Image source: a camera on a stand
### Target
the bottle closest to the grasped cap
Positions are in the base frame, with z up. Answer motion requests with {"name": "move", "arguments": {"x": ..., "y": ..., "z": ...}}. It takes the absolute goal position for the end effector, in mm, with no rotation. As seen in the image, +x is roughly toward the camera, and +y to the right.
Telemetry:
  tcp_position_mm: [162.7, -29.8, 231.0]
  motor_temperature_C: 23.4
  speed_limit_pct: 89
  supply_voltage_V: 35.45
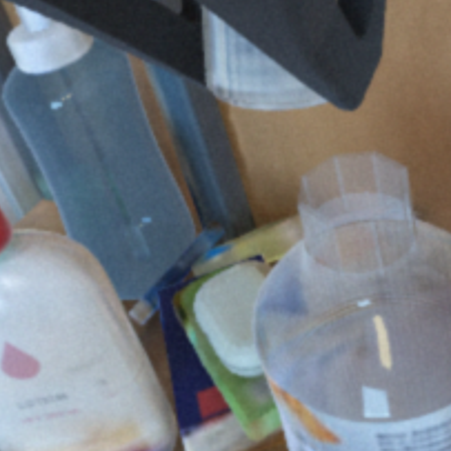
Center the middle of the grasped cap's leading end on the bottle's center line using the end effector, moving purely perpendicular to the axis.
{"name": "move", "arguments": {"x": 167.7, "y": -20.7, "z": 231.0}}

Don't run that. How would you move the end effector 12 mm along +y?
{"name": "move", "arguments": {"x": 162.7, "y": -17.8, "z": 231.0}}
